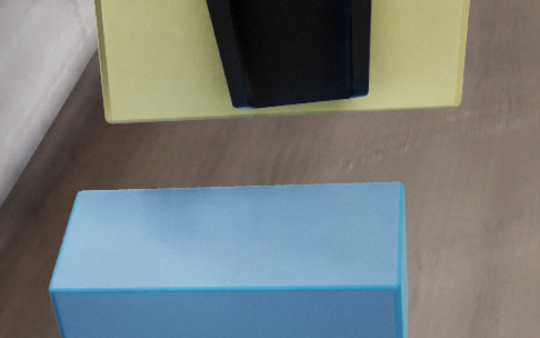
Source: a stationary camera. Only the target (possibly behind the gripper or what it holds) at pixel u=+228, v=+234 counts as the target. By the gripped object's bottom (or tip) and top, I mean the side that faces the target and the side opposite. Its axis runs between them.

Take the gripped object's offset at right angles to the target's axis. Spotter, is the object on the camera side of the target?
No
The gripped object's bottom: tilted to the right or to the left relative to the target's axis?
Left
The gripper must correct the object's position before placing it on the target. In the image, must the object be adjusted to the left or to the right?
To the left
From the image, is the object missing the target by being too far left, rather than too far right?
No
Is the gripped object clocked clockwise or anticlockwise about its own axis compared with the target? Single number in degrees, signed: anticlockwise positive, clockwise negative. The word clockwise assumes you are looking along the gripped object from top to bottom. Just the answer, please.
8
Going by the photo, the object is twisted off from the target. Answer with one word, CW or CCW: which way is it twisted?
CCW
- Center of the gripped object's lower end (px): (277, 73)
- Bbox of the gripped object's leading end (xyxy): [105, 24, 461, 126]
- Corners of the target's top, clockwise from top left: (76, 188), (405, 179), (403, 288), (44, 291)
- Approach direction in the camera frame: [0.15, 0.75, 0.64]
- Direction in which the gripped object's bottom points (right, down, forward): [0.07, 0.76, 0.65]
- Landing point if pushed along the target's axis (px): (284, 146)
